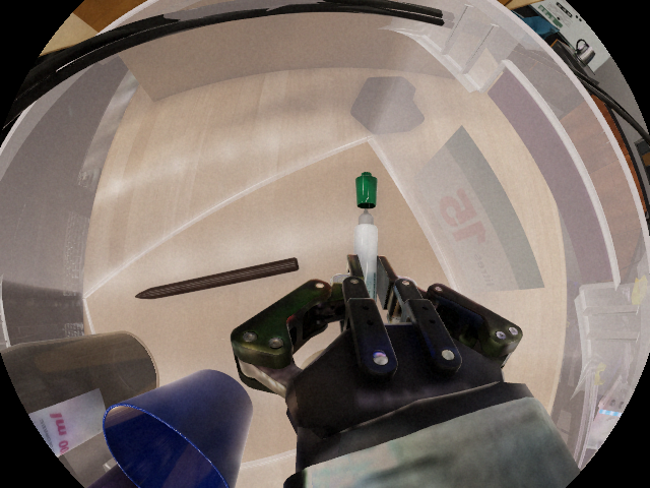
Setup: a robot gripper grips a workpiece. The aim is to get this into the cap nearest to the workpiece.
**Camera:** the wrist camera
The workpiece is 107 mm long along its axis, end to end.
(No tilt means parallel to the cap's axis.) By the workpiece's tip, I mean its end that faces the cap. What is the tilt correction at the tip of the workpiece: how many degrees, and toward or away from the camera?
4.2° toward the camera

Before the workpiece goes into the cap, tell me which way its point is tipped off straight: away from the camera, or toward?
Away

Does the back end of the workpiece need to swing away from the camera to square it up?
Yes
